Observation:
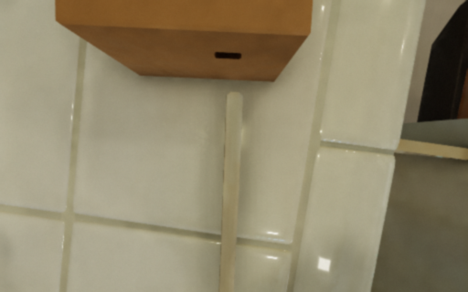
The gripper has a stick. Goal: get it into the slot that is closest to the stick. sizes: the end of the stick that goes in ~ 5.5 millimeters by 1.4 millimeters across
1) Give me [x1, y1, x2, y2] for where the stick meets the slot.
[190, 20, 370, 200]
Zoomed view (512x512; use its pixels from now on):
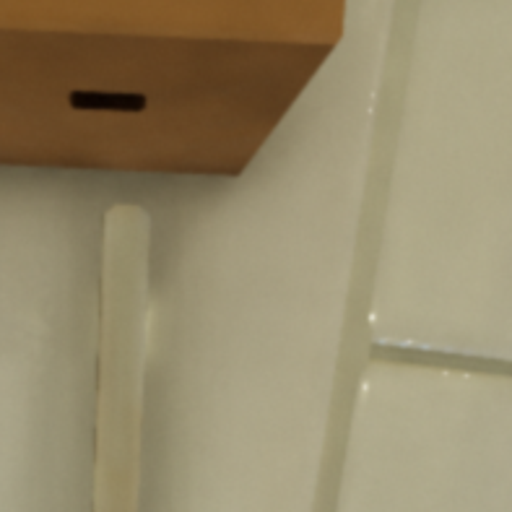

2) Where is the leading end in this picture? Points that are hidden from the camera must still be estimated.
(127, 205)

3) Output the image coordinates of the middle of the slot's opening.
(107, 101)

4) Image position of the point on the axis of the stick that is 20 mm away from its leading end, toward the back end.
(117, 388)

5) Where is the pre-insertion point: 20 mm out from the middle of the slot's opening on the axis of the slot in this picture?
(99, 291)

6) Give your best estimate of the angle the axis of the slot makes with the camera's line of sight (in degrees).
66

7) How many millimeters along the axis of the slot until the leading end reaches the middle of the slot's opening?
10.7 mm

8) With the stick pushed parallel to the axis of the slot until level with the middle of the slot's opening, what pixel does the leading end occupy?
(131, 103)

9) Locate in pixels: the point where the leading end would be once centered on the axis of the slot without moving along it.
(103, 204)

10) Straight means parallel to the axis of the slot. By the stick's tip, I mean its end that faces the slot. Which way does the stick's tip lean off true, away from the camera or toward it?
Toward

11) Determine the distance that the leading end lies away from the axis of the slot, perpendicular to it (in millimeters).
2.6
